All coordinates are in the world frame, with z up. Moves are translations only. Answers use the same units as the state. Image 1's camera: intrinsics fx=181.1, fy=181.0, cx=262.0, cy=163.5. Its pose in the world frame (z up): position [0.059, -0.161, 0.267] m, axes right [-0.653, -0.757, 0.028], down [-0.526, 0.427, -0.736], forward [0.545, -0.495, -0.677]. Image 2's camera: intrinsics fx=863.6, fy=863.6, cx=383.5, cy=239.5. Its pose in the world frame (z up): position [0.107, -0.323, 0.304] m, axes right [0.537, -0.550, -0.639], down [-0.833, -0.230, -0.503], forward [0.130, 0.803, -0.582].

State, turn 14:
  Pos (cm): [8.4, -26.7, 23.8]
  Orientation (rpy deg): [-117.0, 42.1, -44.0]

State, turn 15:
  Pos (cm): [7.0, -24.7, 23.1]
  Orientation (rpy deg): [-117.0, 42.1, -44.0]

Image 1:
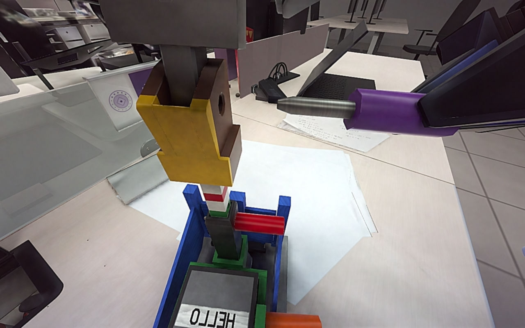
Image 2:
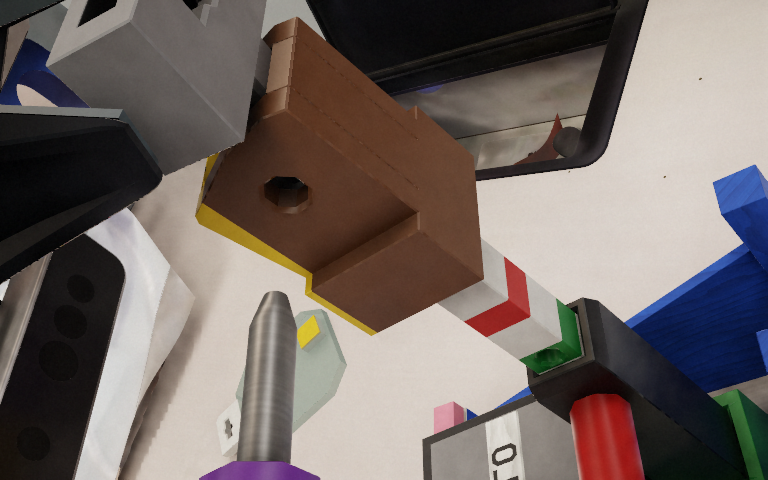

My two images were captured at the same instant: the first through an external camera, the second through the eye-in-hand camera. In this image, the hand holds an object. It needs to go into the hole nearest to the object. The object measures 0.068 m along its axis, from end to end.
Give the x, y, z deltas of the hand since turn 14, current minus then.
[-1.4, 2.0, -0.7]
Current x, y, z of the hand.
[7.0, -24.7, 23.1]
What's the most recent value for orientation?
[-117.0, 42.1, -44.0]
